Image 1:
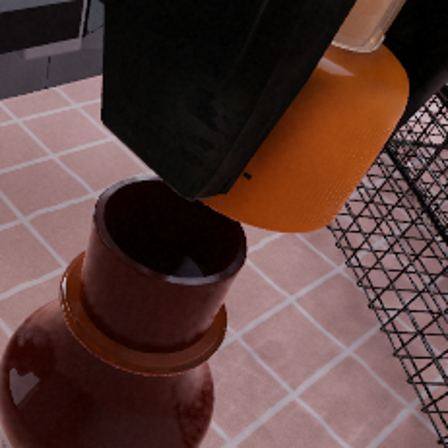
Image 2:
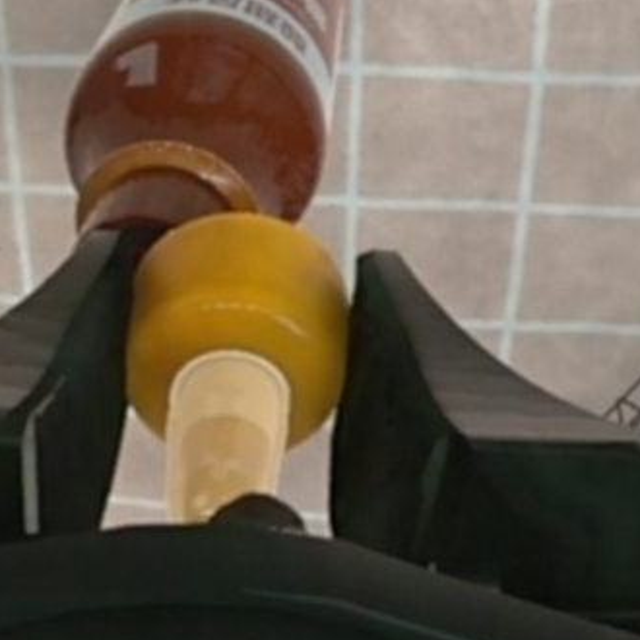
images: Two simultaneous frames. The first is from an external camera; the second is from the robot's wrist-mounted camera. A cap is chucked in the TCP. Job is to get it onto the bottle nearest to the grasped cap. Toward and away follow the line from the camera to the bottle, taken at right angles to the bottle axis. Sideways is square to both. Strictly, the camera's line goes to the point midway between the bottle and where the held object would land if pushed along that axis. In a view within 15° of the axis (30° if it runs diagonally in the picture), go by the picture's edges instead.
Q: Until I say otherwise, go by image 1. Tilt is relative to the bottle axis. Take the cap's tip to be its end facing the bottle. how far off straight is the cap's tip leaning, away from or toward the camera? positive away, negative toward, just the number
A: -4°

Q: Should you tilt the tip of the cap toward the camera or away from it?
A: away

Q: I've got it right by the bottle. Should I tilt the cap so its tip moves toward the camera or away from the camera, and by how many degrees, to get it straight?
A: Tip away from the camera, 4°

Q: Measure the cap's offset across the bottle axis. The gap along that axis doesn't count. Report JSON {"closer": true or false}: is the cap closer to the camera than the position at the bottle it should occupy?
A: {"closer": false}

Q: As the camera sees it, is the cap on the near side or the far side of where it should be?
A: the far side

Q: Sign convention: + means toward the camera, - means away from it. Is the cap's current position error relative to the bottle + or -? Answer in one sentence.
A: The error is -.

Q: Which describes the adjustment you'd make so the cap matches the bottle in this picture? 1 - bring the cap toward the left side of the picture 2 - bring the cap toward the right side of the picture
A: 1

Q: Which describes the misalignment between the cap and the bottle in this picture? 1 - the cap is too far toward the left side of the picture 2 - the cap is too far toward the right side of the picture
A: 2

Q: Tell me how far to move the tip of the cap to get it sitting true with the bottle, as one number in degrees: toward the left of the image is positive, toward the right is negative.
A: -3°

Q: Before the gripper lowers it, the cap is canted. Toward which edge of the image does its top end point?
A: Right
